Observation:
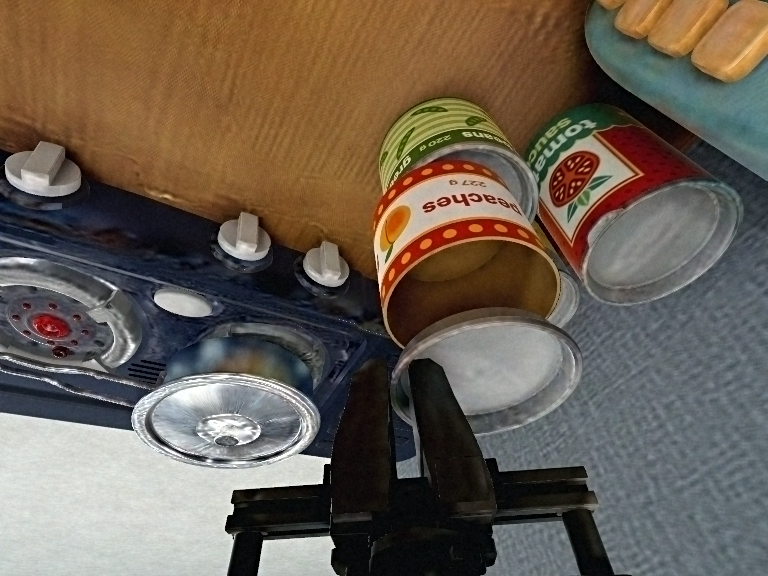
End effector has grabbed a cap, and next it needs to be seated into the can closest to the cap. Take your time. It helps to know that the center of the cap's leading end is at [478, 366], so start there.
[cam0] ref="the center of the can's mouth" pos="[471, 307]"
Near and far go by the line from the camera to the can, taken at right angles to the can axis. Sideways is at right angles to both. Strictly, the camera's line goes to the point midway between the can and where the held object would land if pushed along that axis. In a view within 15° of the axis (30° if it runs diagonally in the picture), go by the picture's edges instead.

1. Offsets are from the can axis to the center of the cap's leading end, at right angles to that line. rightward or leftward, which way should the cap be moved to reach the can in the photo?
rightward
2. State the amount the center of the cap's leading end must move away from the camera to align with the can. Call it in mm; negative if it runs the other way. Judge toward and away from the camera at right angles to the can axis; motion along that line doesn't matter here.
-12.4
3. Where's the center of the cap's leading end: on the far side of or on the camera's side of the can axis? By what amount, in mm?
Far side, 12.4 mm
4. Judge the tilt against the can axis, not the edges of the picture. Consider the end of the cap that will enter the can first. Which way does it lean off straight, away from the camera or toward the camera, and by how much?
Away from the camera, 2°
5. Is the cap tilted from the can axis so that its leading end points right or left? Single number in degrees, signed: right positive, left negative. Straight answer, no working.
2
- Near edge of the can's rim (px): [450, 244]
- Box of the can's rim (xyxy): [387, 239, 556, 360]
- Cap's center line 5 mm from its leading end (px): [482, 377]
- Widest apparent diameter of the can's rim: 174 px
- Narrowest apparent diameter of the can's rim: 115 px
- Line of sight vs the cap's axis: 54°
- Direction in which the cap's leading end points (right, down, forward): [-0.06, -0.67, 0.74]
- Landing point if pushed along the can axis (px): [467, 330]
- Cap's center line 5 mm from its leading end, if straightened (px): [482, 377]
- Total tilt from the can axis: 2°
